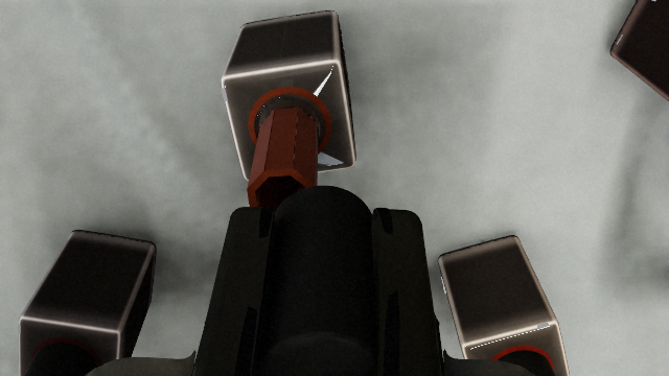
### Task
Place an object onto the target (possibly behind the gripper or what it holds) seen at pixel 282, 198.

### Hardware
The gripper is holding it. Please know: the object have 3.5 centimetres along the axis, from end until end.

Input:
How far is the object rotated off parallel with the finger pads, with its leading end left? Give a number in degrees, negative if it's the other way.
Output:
1
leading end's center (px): [323, 229]
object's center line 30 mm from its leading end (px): [322, 359]
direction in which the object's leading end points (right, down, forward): [-0.01, -0.49, 0.87]
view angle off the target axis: 30 degrees
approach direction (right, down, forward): [-0.02, -0.48, 0.88]
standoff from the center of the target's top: 10.1 mm
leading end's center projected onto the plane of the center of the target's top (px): [323, 199]
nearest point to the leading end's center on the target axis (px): [278, 229]
